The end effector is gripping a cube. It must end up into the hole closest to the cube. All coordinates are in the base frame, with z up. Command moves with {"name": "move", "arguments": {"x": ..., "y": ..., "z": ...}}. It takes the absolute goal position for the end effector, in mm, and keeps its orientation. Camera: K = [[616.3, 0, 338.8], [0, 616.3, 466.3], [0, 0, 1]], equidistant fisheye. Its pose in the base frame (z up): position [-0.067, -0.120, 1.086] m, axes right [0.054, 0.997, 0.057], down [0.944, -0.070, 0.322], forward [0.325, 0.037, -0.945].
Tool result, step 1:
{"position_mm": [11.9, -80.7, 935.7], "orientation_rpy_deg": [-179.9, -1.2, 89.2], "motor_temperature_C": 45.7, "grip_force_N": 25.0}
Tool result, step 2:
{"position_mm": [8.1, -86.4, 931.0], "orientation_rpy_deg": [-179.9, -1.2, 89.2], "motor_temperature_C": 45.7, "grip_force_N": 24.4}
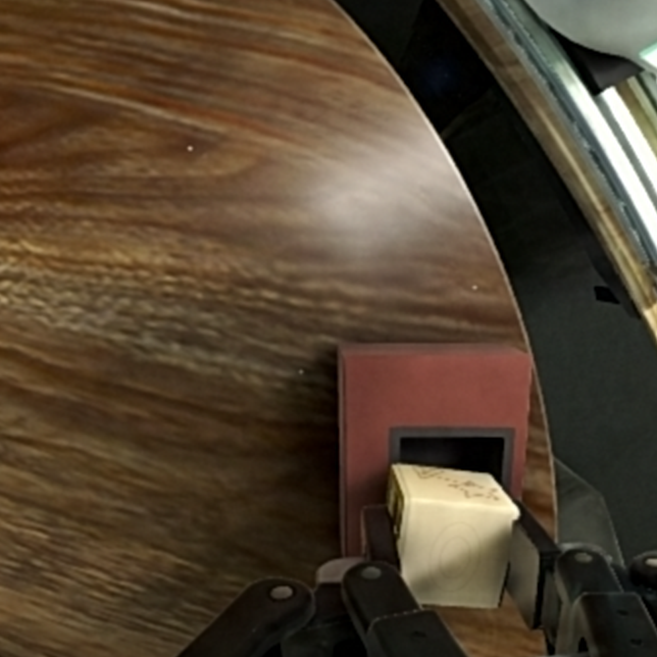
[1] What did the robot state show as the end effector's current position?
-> [8.1, -86.4, 931.0]
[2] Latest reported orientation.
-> [-179.9, -1.2, 89.2]
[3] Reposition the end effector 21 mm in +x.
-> {"name": "move", "arguments": {"x": 29.1, "y": -86.4, "z": 931.0}}
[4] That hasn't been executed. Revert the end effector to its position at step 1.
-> {"name": "move", "arguments": {"x": 11.9, "y": -80.7, "z": 935.7}}
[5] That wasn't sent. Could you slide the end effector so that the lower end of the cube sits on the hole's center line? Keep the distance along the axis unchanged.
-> {"name": "move", "arguments": {"x": 0.6, "y": -81.0, "z": 931.0}}
